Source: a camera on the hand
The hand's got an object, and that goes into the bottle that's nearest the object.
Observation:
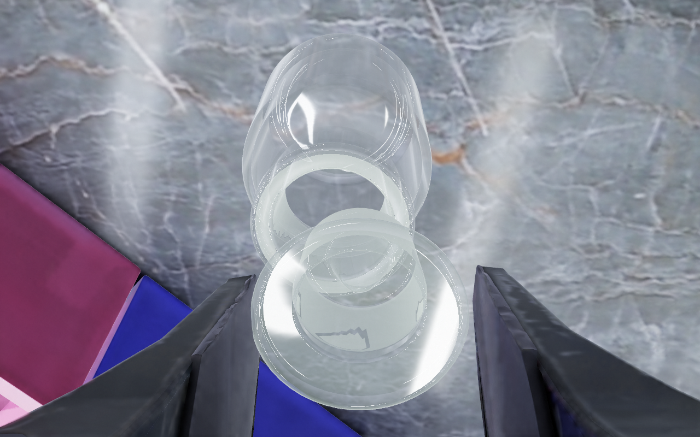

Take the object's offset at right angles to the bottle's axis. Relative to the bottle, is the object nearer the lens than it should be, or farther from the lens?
Farther
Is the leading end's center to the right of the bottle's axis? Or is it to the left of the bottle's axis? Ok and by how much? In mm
right, 5.7 mm
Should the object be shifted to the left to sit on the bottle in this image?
Yes
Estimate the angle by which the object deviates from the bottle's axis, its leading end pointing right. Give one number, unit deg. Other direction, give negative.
-0.4
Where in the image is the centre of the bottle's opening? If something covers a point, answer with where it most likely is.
[332, 226]
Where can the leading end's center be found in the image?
[359, 259]
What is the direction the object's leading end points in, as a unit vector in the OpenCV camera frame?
[0.01, -0.43, 0.91]
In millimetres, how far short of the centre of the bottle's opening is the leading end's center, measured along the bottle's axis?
8.3 mm
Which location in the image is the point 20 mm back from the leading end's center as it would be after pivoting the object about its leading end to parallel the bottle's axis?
[359, 312]
